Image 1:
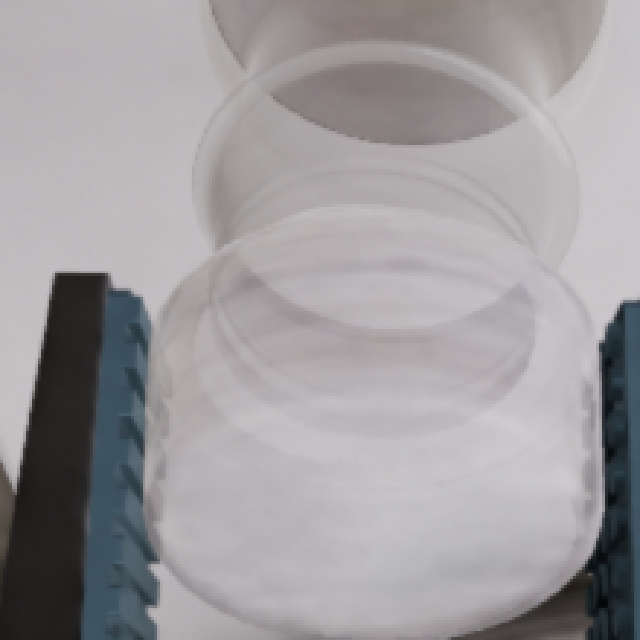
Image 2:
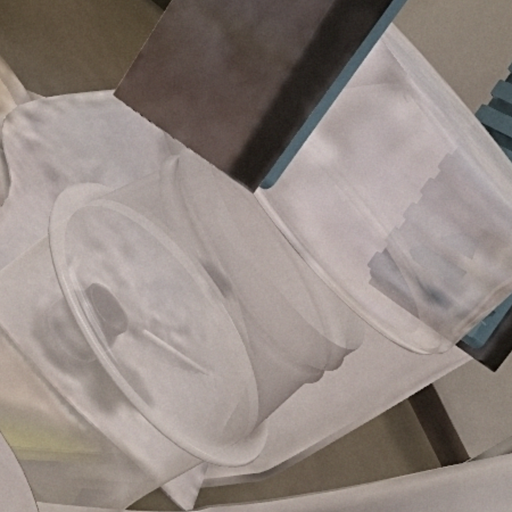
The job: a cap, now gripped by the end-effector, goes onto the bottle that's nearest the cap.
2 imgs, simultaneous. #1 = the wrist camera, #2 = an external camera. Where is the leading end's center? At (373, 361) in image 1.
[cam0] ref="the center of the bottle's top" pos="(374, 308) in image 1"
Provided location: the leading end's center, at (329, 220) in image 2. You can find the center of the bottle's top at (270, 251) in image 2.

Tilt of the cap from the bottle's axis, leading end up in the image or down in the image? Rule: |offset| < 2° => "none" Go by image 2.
down
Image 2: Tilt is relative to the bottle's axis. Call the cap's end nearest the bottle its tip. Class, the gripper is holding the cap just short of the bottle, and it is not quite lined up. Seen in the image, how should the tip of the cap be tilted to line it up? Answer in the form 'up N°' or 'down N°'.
up 6°
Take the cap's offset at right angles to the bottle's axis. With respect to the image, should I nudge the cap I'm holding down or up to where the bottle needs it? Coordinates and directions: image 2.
up
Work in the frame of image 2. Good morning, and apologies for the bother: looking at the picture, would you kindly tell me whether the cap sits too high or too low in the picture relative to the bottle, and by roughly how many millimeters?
Too low, by 1 mm
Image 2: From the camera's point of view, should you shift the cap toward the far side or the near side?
The far side
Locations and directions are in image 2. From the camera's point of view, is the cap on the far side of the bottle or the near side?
The near side
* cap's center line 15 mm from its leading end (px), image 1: (373, 491)
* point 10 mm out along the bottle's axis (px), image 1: (366, 381)
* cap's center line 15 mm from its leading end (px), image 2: (423, 141)
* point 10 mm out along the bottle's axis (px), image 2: (335, 208)
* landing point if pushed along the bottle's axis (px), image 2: (271, 259)
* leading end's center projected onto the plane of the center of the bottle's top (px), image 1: (379, 297)
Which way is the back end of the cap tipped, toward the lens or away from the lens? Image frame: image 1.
Away from the lens
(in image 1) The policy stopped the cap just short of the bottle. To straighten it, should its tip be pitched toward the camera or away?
Its tip should be pitched away from the camera.
